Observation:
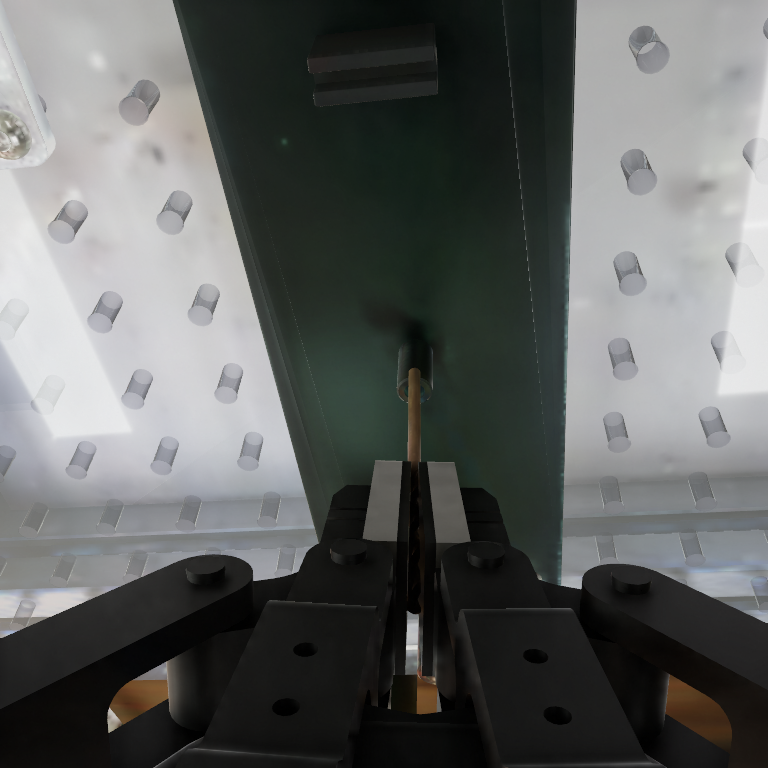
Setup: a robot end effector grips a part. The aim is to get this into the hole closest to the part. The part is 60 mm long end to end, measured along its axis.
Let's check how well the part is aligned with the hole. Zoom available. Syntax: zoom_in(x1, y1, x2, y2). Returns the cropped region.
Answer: zoom_in(300, 300, 510, 510)
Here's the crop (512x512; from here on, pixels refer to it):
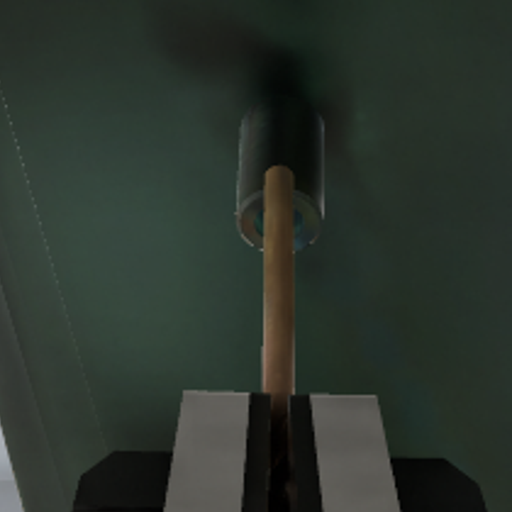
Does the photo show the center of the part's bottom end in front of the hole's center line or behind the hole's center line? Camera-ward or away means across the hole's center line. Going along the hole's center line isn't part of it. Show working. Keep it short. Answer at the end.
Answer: Leading end at [279, 174], hole at [279, 223]
Gap along the axis ≈ 2.9 mm
Pushed straight in, it lands at [279, 154]
Its miss has a component of 69.6 px toward the viewer
Scale that way ≈ 8.55 px/mm
Offset = 69.6 / 8.55 = 8.1 mm
Answer: in front
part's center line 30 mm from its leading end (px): [278, 426]
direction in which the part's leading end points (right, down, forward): [0.03, -0.65, 0.76]
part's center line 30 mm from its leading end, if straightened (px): [270, 425]
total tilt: 1°
